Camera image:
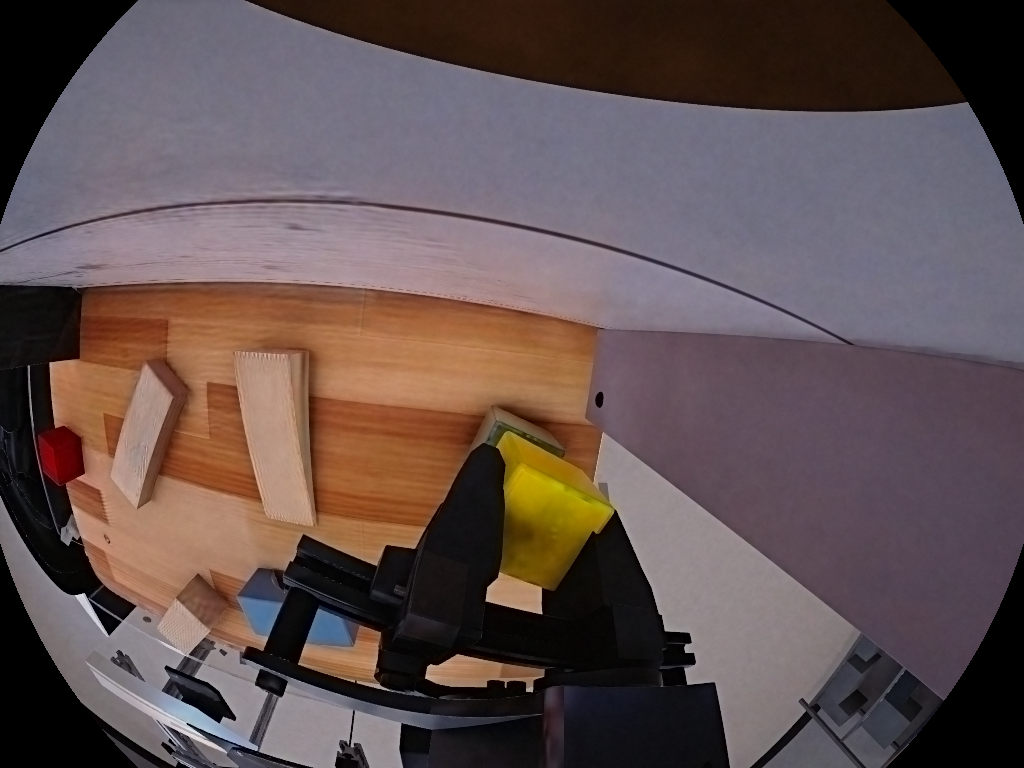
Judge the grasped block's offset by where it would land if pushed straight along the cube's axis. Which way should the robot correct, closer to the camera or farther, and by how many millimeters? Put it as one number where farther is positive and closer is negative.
+3.9 mm

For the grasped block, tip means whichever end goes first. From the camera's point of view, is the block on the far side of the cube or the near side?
The near side

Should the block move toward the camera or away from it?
away

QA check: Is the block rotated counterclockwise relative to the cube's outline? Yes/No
No

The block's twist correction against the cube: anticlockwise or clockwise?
The twist correction is anticlockwise.
